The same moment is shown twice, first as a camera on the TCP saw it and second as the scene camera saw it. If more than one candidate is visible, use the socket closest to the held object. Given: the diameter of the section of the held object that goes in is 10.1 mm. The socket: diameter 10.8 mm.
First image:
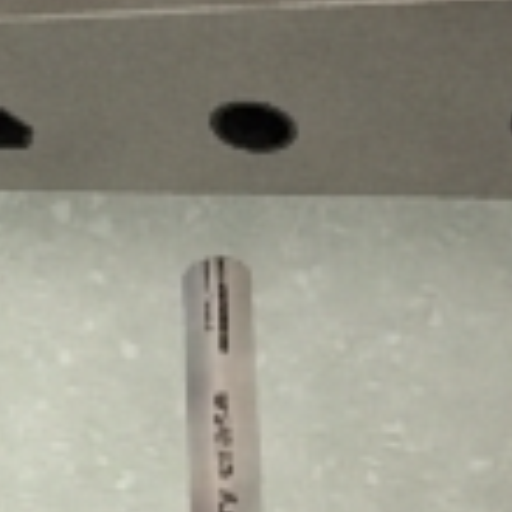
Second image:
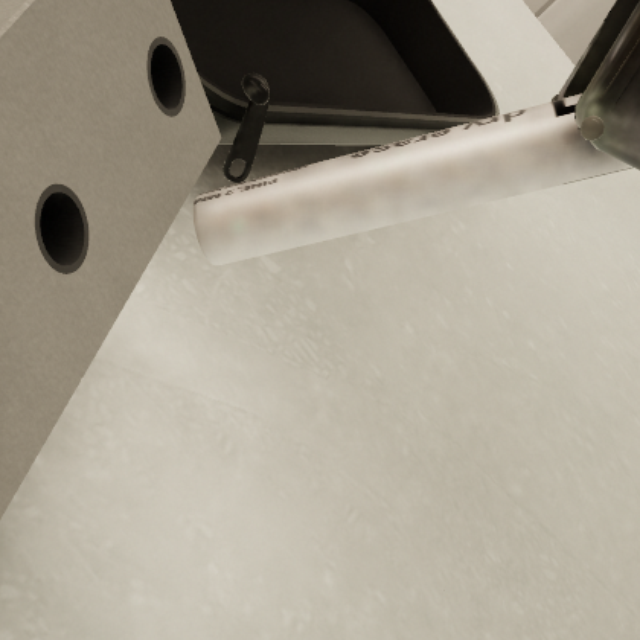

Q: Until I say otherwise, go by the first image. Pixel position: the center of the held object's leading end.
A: (216, 273)
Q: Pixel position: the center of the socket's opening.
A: (252, 127)
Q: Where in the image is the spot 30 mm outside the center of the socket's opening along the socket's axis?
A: (211, 304)
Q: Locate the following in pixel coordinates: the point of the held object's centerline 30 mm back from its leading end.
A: (224, 458)
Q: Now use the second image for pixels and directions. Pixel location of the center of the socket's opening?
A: (63, 229)
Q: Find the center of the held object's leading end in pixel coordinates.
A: (204, 231)
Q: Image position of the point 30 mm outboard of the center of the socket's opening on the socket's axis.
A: (240, 214)
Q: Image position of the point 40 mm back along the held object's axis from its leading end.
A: (496, 158)
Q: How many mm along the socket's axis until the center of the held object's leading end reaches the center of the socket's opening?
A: 24 mm
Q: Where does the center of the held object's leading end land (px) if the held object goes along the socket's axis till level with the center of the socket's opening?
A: (65, 241)
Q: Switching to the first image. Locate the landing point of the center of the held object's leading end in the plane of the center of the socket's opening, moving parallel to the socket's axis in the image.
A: (249, 133)
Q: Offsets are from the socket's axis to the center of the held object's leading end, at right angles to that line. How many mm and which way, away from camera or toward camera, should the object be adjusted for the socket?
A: 2 mm toward the camera.
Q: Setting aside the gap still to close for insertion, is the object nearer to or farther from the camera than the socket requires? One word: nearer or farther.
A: farther
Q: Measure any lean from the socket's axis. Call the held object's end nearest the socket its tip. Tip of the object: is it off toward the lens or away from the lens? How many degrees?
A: Away from the lens, 5.6°
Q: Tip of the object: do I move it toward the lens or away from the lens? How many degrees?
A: Toward the lens, 5.6°
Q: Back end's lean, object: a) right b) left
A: a
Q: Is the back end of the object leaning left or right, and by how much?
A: Right, 13.4°
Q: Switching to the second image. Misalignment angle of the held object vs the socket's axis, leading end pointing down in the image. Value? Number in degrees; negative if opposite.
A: 8.8
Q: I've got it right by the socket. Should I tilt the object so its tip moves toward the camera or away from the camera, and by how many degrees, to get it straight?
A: Tip away from the camera, 11.6°
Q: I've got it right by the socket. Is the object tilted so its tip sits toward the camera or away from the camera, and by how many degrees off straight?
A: Tip toward the camera, 11.6°
